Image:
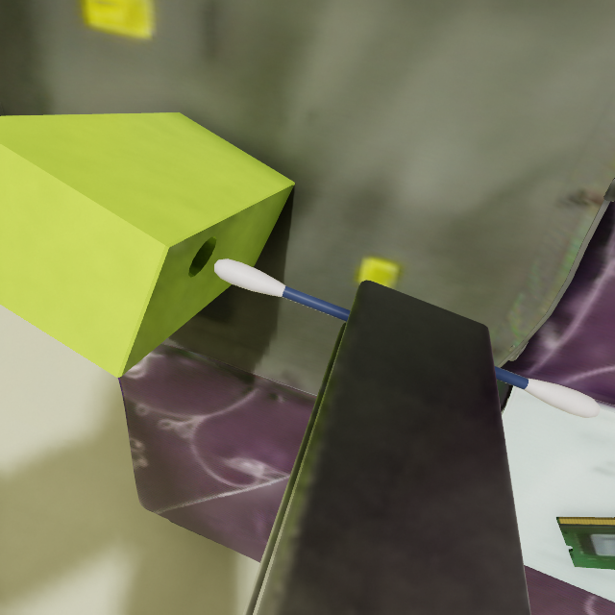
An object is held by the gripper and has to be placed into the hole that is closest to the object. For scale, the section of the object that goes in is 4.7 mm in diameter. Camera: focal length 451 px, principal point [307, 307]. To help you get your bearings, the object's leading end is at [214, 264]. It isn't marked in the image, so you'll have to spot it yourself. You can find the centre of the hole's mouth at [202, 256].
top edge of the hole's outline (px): [215, 236]
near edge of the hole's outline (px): [196, 253]
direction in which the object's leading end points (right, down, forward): [-0.93, -0.36, 0.03]
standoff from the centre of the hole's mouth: 4.3 mm
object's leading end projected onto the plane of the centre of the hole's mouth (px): [195, 253]
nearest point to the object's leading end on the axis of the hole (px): [220, 267]
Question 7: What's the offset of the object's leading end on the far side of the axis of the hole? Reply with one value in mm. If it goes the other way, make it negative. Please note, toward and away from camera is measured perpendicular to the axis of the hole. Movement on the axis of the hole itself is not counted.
-5.5
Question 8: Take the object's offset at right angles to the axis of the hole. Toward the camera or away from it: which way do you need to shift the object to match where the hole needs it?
Away
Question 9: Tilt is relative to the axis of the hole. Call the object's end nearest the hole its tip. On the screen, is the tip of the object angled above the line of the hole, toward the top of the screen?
No
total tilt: 11°
